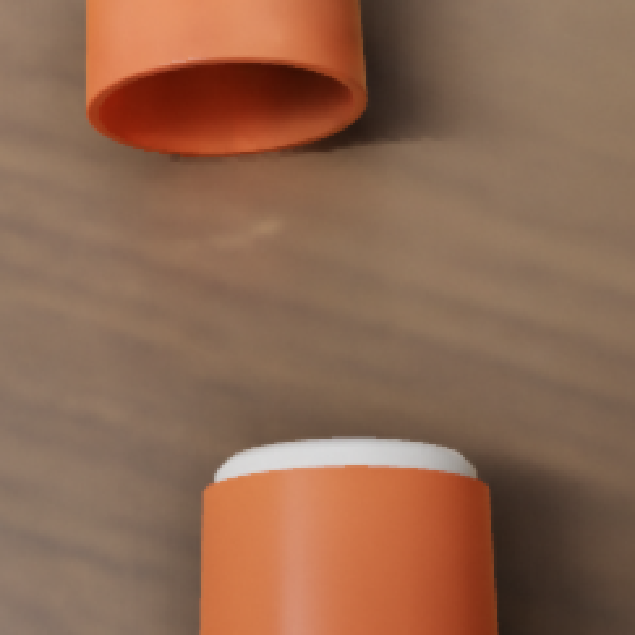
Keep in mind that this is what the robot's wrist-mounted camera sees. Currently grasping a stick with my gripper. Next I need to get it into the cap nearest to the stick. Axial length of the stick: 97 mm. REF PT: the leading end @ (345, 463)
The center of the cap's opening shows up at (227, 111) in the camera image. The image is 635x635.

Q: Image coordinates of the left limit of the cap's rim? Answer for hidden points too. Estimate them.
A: (98, 118)

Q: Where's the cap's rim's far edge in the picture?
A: (232, 153)

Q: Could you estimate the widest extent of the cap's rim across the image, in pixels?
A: 257 px

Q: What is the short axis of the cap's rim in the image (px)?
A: 89 px

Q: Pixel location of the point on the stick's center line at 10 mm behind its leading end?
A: (347, 587)

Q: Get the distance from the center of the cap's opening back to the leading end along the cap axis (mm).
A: 33.2 mm

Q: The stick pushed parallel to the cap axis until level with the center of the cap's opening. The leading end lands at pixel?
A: (321, 102)

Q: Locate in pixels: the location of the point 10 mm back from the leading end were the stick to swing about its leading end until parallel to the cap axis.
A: (353, 588)

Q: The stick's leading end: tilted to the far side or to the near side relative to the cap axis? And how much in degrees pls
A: Far side, 1°

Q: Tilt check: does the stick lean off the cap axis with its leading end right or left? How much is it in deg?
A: Right, 3°

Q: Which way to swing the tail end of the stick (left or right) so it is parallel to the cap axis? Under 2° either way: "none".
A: Right

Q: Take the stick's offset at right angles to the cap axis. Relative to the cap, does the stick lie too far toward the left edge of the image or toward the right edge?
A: It lies too far toward the right edge.

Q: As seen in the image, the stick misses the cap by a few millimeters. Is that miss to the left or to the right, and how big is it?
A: To the right, 9.1 mm

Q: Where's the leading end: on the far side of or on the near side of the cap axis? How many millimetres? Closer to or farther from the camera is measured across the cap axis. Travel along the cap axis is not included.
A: Near side, 0.9 mm

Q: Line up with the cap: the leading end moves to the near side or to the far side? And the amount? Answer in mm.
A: Far side, 0.9 mm
